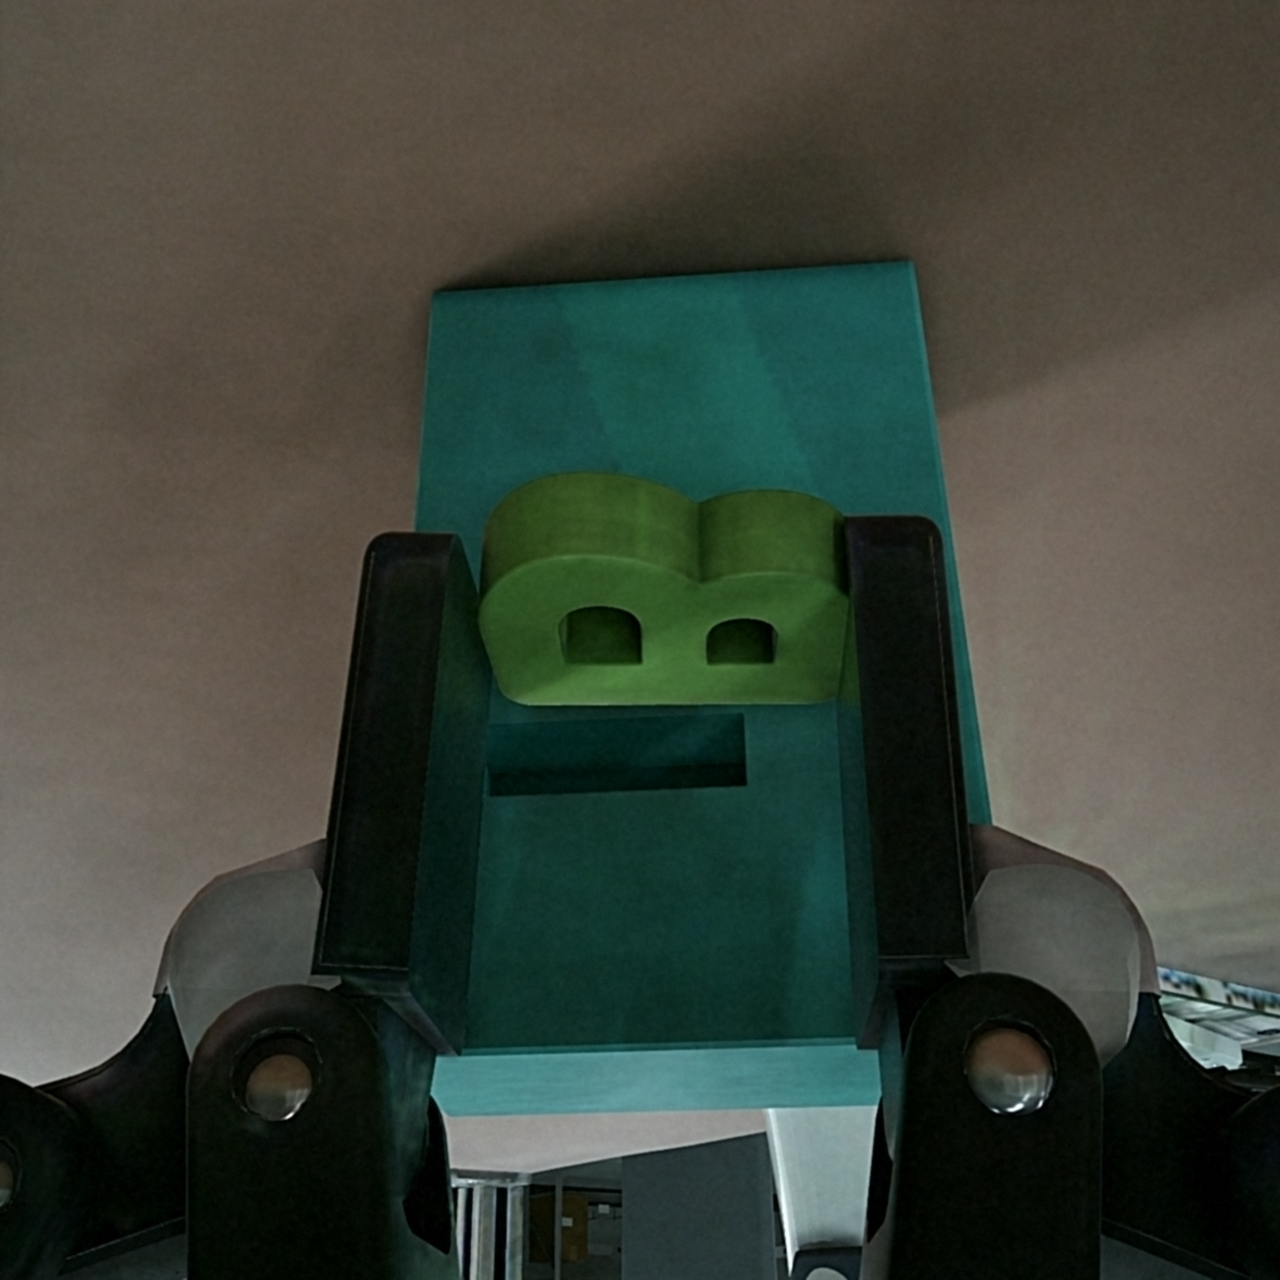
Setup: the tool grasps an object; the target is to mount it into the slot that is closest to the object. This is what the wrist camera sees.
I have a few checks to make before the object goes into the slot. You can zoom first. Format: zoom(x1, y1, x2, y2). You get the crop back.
zoom(270, 420, 970, 1120)
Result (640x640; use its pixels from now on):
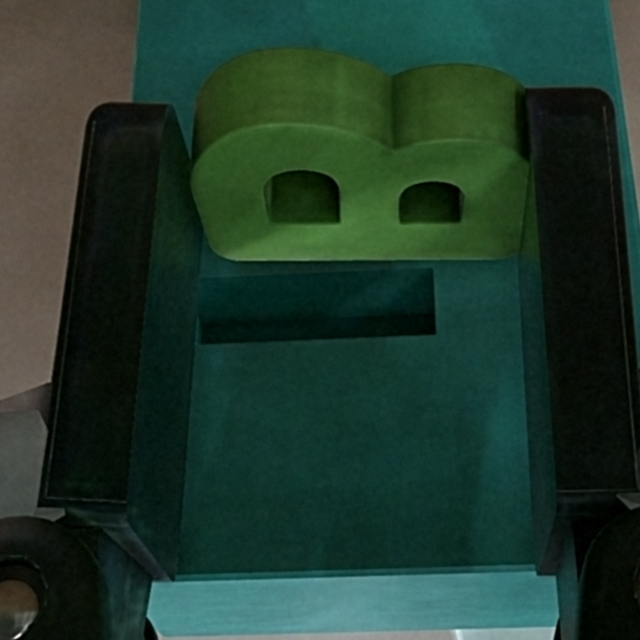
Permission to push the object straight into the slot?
No. Tilt the object's tail end 4° to the left, pivoting on its leading end. Shift the object 8.5 mm to the left and 6.0 mm away from the viewer. Then slide it straight in.
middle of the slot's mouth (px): [306, 306]
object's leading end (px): [367, 225]
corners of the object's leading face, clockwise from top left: [222, 191], [512, 189], [517, 260], [218, 261]
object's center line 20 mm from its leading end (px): [366, 116]
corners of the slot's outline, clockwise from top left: [180, 279], [433, 267], [436, 334], [177, 345]
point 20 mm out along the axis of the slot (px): [287, 235]
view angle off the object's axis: 28°
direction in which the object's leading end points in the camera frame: [0.02, 0.49, 0.87]
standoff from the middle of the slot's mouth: 30.6 mm
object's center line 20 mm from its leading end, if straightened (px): [353, 122]
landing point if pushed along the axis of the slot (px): [382, 336]
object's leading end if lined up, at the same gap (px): [275, 190]
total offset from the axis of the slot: 10.4 mm
